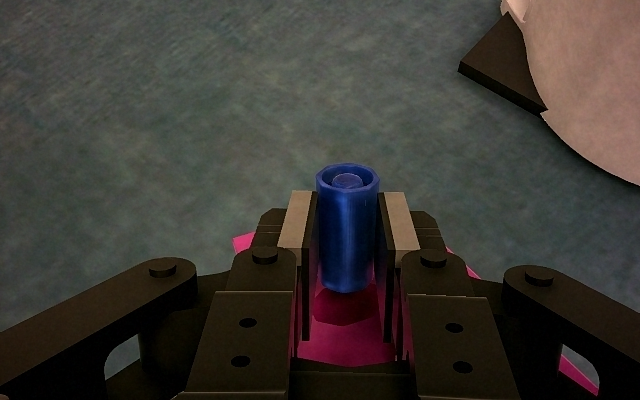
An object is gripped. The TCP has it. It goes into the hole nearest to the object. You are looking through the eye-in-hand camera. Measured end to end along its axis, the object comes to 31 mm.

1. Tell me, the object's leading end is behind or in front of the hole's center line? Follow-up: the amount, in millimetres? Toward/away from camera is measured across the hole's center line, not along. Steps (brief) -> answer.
Leading end at (345, 276), hole at (346, 302)
Gap along the axis ≈ 3.8 mm
Pushed straight in, it lands at (347, 287)
Its miss has a component of 13.7 px away from the viewer
Scale that way ≈ 2.04 px/mm
Offset = 13.7 / 2.04 = 6.7 mm
Answer: Behind, 6.7 mm
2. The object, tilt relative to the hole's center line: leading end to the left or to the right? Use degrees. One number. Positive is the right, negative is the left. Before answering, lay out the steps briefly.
Leading end at (345, 276)
30 mm back along its center line: (347, 180)
If it were straight, that would be at (325, 178)
The difference has a component of 21.1 px to the right
At about 3.91 px/mm, that's 21.1 / 3.91 = 5.4 mm
Its rear end leans asin(5.4 / 30) = 10° that way, so its leading end points to the left
Answer: -10
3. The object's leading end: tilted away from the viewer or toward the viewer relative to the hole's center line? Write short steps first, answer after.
If it were straight, the object would be seen about 58° from end-on
It's seen about 54° from end-on
Its rear end leans 58 - 54 = 4° toward the viewer, so its leading end points away from the viewer
Answer: Away
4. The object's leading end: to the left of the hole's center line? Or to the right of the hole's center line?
Right
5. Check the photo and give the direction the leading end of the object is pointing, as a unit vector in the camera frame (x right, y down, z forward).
[0.00, 0.87, 0.48]
